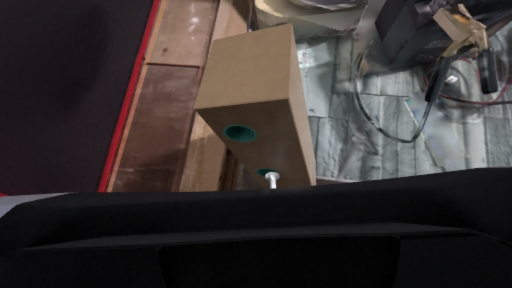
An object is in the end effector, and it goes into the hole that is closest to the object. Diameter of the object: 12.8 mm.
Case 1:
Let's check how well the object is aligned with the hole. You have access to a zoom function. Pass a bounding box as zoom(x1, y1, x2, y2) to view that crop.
zoom(220, 140, 320, 240)
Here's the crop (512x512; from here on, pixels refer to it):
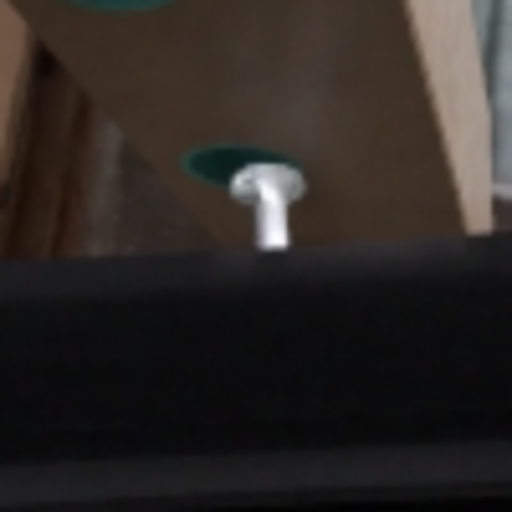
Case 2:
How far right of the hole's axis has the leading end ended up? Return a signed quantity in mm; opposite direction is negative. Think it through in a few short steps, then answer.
Leading end at [267, 181], hole at [241, 168]
Gap along the axis ≈ 1.9 mm
Pushed straight in, it lands at [268, 168]
Its miss has a component of 26.7 px right
Scale that way ≈ 7.16 px/mm
Offset = 26.7 / 7.16 = 3.7 mm
=> 3.7
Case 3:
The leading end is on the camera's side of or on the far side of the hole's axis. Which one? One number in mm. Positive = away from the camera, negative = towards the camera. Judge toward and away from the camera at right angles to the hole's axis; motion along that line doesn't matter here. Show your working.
Leading end at [267, 181], hole at [241, 168]
Gap along the axis ≈ 1.9 mm
Pushed straight in, it lands at [268, 168]
Its miss has a component of 2.0 px towards the camera
Scale that way ≈ 2.52 px/mm
Offset = 2.0 / 2.52 = 0.8 mm
=> -0.8
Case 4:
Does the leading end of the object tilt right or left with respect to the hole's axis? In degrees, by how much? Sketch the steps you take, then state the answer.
Leading end at [267, 181]
10 mm back along its center line: [272, 248]
If it were straight, that would be at [262, 251]
The difference has a component of 9.5 px right
At about 7.48 px/mm, that's 9.5 / 7.48 = 1.3 mm
Its back end leans asin(1.3 / 10) = 7° that way, so its leading end points left
=> left, 7 degrees
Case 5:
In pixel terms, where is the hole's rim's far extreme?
[240, 186]
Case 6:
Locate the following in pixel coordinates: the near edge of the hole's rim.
[242, 148]
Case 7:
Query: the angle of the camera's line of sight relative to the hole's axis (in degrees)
70 degrees
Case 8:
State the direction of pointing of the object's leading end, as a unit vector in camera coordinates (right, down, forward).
[-0.02, -0.81, 0.58]
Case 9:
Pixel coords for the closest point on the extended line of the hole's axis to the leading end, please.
[240, 180]
